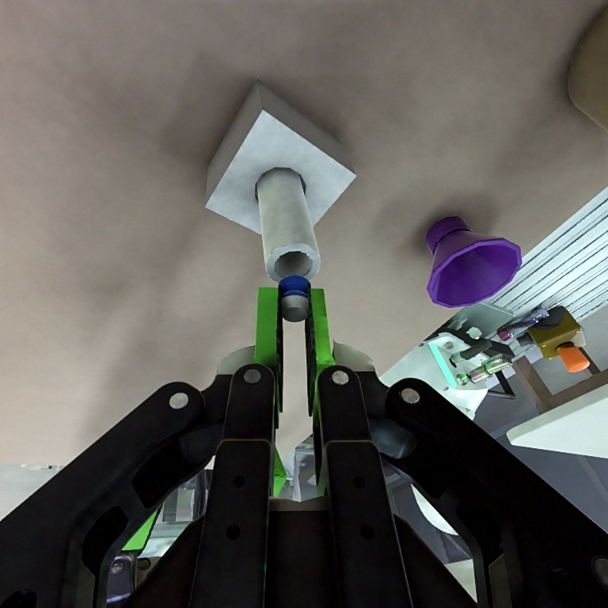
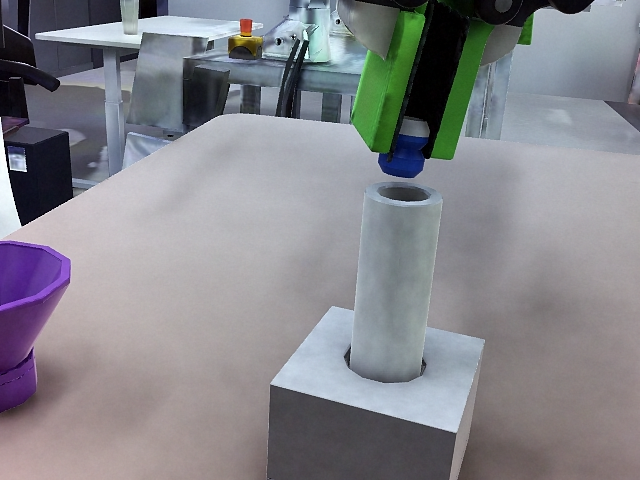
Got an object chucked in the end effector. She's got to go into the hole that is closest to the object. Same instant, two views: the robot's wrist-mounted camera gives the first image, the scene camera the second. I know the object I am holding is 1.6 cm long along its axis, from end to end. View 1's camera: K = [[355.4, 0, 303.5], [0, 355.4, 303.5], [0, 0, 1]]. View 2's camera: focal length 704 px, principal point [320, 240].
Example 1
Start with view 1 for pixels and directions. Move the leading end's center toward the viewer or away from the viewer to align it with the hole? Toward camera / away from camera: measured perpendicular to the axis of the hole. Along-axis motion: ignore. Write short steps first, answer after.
View 1: leading end at [294, 282], hole at [293, 265]
View 2: leading end at [398, 174], hole at [403, 192]
Let g be the gap along the axis, d the offset away from view 1's camera, and s the offset to the right in view 1
s ≈ -0.7 mm
In view 1 it looks 6.4 mm out along the axis: 0.68 g + 0.73 d = 6.4
In view 2 it looks 5.2 mm out along the axis: 0.95 g + 0.26 d - 0.15 s = 5.2
Solving: g = 4.0 mm, d = 5.1 mm
Final answer: toward
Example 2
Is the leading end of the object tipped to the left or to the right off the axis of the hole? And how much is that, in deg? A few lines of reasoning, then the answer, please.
Leading end at [294, 282]
10 mm back along its center line: [294, 302]
If it were straight, that would be at [297, 301]
The difference has a component of 3.4 px to the left
At about 2.65 px/mm, that's 3.4 / 2.65 = 1.3 mm
Its back end leans asin(1.3 / 10) = 7° that way, so its leading end points to the right
Final answer: 7° right
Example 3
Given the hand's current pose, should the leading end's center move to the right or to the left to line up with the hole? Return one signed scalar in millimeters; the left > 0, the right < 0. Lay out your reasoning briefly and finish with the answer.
Leading end at [294, 282], hole at [293, 265]
Gap along the axis ≈ 4.0 mm
Pushed straight in, it lands at [293, 275]
Its miss has a component of 1.9 px to the left
Scale that way ≈ 2.52 px/mm
Offset = 1.9 / 2.52 = 0.8 mm
Final answer: -0.8
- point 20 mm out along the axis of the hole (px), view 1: [300, 303]
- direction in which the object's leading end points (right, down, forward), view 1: [-0.02, -0.79, 0.62]
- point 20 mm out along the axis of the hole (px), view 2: [411, 122]
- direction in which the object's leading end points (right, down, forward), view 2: [-0.16, 0.95, 0.28]
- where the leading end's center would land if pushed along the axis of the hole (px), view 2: [397, 187]
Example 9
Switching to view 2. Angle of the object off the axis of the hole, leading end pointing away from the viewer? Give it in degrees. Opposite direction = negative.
-6
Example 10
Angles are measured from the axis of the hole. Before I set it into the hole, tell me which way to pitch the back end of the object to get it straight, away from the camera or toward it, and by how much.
Toward the camera by 6°
